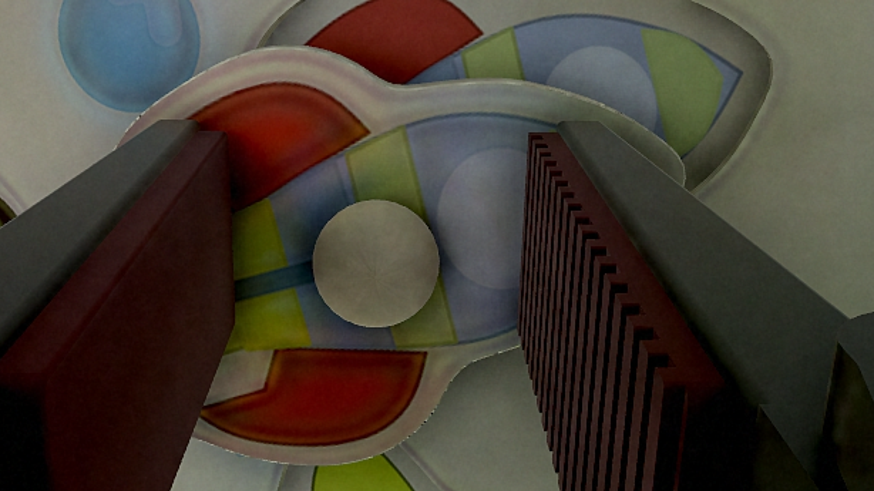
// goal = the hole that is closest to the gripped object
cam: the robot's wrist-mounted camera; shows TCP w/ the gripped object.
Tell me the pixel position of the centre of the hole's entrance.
[458, 150]
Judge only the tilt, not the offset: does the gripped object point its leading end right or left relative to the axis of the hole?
Left
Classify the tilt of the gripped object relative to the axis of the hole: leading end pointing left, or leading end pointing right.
Left
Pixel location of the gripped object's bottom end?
[350, 251]
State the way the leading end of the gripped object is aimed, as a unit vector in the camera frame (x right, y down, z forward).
[0.05, -0.35, 0.94]
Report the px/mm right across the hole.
8.1
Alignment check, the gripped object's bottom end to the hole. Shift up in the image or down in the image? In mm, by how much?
Up, 8.7 mm
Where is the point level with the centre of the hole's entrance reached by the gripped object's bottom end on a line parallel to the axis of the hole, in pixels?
[385, 217]
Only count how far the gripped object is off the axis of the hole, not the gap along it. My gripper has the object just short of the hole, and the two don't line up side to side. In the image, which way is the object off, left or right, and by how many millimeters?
Left, 9.0 mm
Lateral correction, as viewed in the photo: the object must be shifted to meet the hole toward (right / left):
Right
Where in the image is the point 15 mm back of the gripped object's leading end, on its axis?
[345, 284]
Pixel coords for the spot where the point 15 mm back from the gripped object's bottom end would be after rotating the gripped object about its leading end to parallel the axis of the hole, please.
[317, 283]
